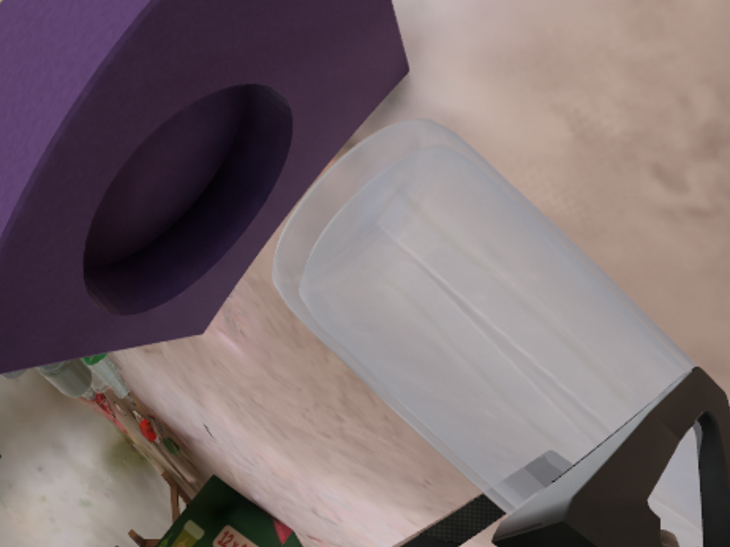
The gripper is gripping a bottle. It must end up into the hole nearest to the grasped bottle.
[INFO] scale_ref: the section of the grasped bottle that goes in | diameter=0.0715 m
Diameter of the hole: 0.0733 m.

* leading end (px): (354, 202)
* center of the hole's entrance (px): (196, 207)
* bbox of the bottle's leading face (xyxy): [269, 115, 430, 281]
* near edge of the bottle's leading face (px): (329, 163)
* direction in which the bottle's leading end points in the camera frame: [-0.72, -0.69, 0.02]
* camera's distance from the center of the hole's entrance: 14.1 cm
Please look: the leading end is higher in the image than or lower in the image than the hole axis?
higher
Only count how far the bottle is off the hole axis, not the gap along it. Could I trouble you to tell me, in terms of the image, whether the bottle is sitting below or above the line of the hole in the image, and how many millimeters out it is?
Above, 30.0 mm
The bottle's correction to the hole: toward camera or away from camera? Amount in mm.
Toward camera, 27.5 mm.
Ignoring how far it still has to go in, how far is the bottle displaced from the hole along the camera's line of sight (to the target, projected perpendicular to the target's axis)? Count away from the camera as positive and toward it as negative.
+27.5 mm
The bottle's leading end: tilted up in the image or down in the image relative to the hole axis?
up
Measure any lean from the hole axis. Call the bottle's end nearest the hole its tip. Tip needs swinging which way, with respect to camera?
Toward the camera.
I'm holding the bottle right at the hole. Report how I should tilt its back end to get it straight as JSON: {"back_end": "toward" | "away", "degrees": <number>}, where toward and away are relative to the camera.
{"back_end": "away", "degrees": 3.7}
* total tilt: 6.0°
